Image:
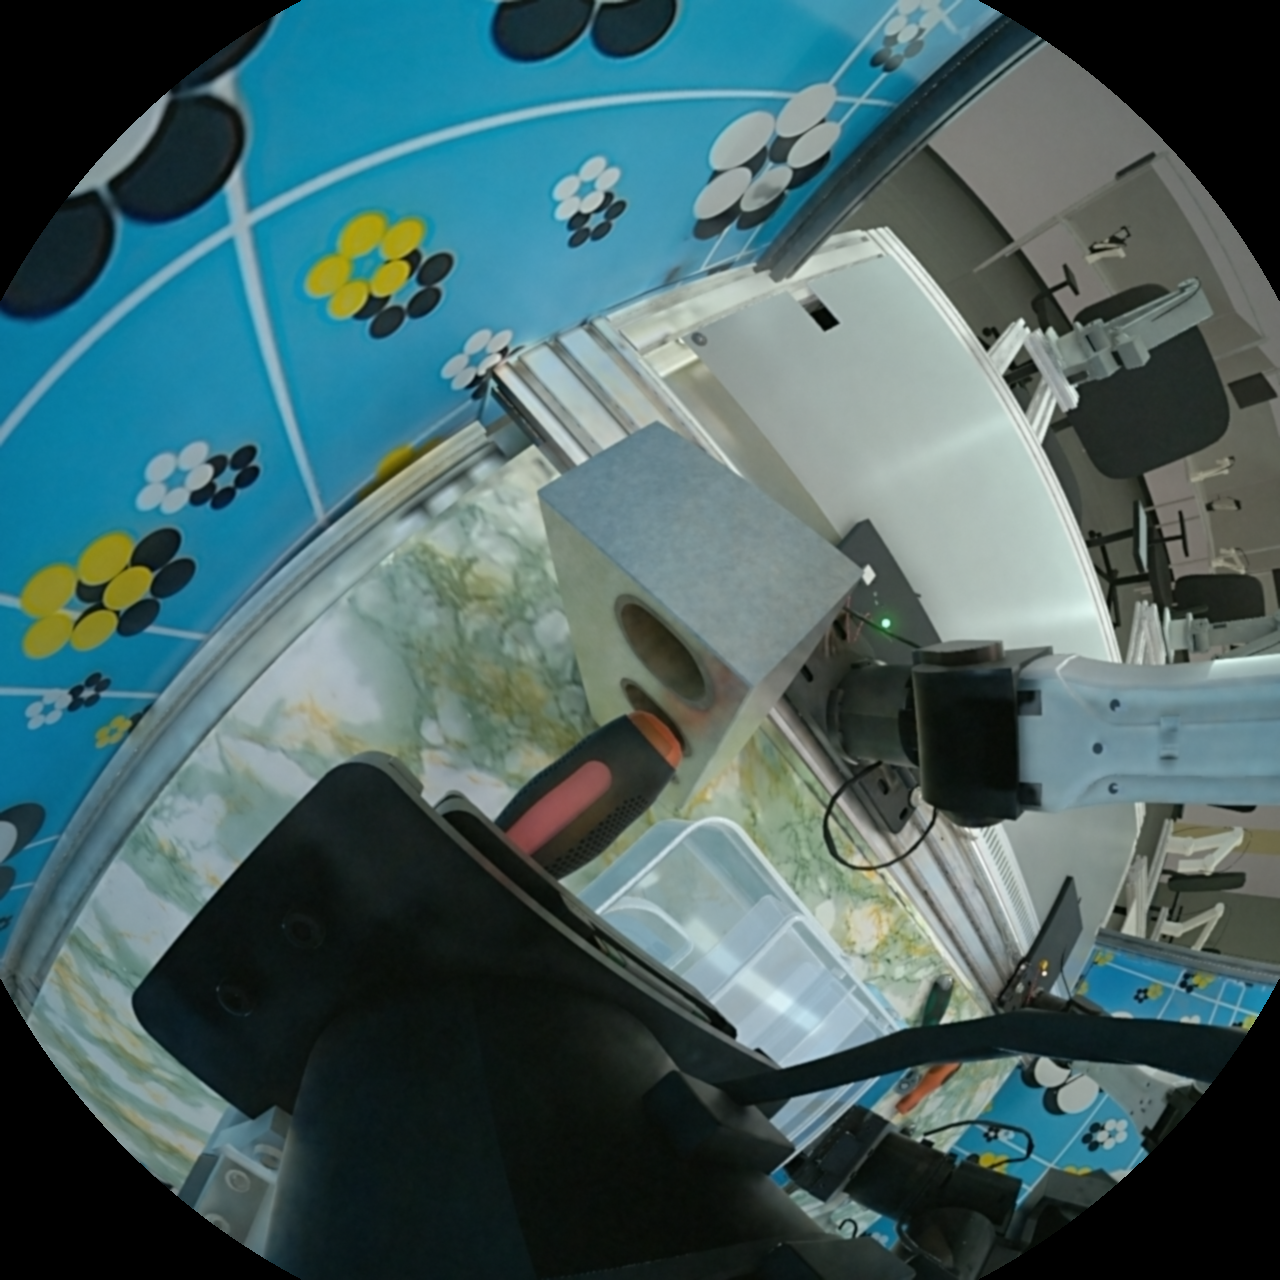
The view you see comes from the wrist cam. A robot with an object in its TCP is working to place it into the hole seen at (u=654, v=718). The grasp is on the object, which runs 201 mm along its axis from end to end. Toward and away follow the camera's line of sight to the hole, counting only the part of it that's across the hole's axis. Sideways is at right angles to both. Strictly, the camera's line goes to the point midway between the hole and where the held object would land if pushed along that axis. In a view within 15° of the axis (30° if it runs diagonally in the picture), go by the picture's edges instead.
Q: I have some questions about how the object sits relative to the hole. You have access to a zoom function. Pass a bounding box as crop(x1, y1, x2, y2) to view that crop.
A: crop(440, 580, 770, 910)
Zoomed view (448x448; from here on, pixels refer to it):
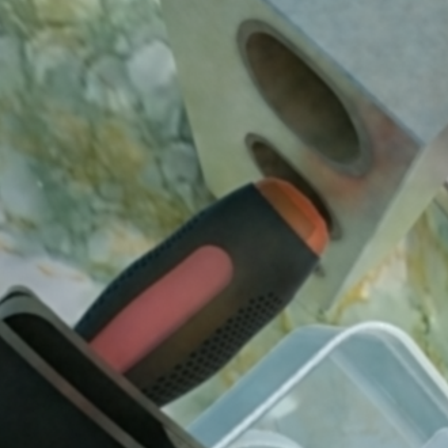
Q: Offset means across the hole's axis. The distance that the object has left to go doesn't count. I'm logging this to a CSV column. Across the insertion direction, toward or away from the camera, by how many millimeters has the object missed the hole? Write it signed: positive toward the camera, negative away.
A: 19
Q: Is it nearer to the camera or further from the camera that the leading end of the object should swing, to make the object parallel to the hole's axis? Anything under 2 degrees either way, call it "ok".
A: further
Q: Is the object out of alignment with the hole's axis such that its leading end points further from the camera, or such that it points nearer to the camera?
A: nearer
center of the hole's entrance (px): (291, 188)
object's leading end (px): (309, 200)
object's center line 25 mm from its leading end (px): (222, 276)
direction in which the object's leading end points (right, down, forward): [0.75, -0.66, 0.11]
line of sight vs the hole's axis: 76 degrees
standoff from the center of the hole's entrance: 3 mm
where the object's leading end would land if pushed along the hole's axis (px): (320, 190)
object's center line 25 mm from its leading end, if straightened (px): (222, 277)
